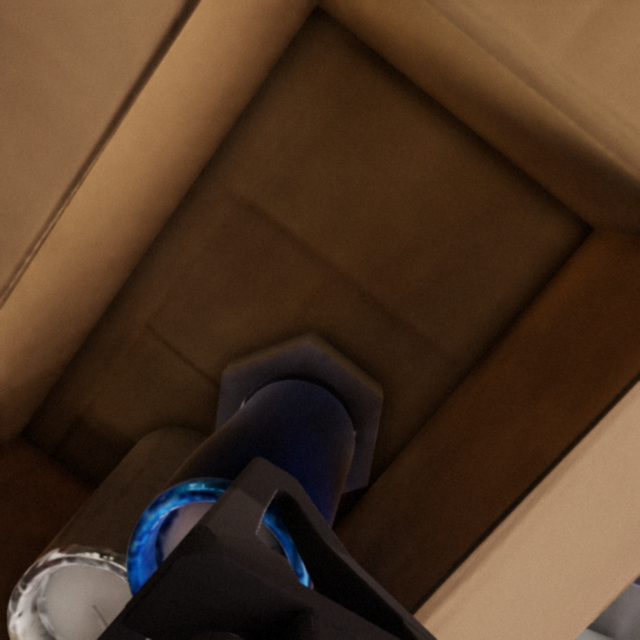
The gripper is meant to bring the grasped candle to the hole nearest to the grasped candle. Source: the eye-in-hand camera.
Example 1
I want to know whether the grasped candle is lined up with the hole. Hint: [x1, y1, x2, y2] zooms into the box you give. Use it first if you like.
[200, 310, 460, 570]
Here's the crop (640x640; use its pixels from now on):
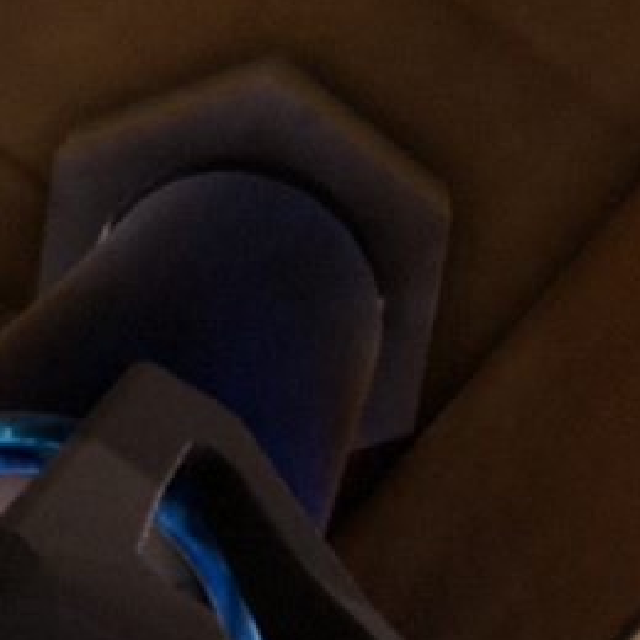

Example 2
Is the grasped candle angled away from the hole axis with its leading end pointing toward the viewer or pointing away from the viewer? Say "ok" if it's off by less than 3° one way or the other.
ok
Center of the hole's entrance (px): (235, 295)
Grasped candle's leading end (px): (237, 310)
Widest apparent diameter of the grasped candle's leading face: 290 px
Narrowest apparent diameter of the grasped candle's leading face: 267 px
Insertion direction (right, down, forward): [0.07, -0.21, 0.98]
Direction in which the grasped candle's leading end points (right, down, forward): [0.16, -0.17, 0.97]
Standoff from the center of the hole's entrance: 7.6 mm
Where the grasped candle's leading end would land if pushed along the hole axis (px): (241, 294)
